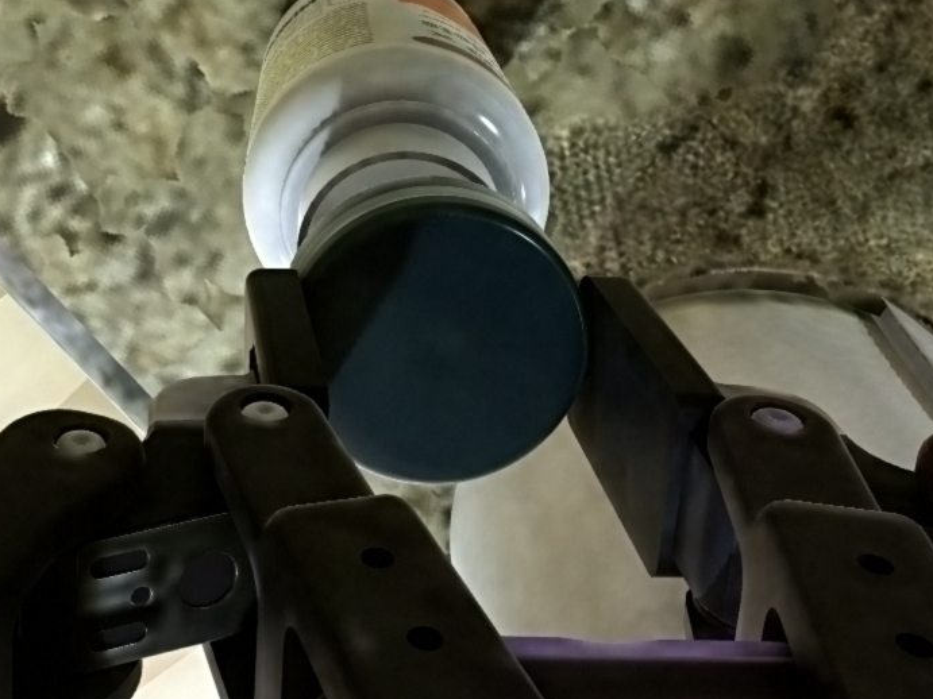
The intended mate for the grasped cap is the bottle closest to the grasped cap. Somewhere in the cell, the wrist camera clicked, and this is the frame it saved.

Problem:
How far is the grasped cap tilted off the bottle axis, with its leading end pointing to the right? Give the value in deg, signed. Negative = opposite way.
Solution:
-4

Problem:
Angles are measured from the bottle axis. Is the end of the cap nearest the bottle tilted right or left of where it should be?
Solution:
left
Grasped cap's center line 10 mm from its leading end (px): [434, 340]
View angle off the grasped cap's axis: 24°
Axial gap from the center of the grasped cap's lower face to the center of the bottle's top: 8.9 mm
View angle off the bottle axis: 23°
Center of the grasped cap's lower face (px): [423, 311]
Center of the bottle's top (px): [404, 253]
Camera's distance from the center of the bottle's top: 18.3 cm
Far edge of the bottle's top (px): [422, 350]

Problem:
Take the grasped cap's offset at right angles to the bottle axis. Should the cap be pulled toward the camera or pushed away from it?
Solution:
pulled

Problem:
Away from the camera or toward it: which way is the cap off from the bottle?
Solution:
away
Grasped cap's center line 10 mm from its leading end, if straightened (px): [429, 343]
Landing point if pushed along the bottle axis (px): [418, 285]
